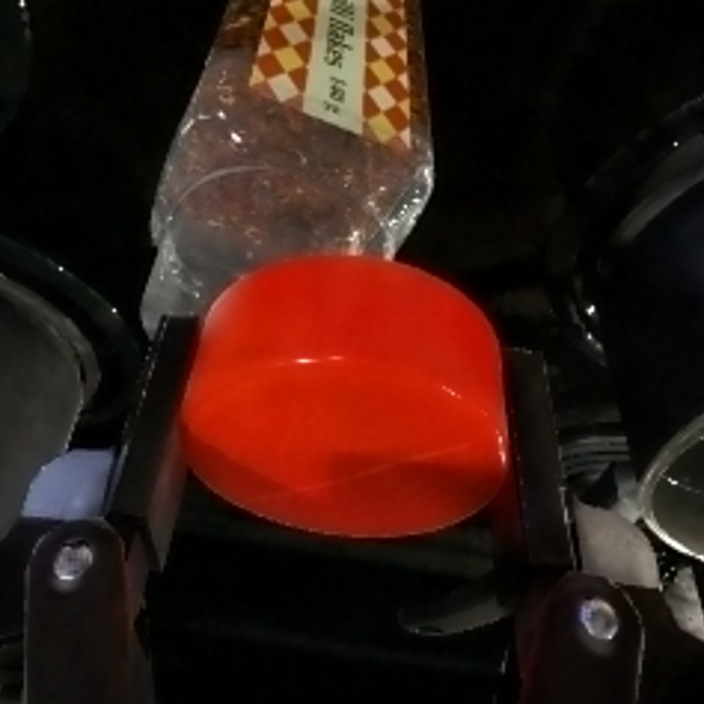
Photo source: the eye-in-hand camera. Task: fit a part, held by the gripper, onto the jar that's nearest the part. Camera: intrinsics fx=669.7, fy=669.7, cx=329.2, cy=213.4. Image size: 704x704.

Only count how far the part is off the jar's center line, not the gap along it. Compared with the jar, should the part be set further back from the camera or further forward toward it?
Further back
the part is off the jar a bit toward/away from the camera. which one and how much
toward, 6 mm
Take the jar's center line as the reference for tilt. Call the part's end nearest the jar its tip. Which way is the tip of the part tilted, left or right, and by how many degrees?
Right, 2 degrees
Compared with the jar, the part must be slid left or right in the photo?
Left
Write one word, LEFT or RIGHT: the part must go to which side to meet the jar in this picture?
LEFT
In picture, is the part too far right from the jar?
Yes
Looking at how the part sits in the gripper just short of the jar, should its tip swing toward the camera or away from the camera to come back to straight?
Its tip should swing 4° toward the camera.
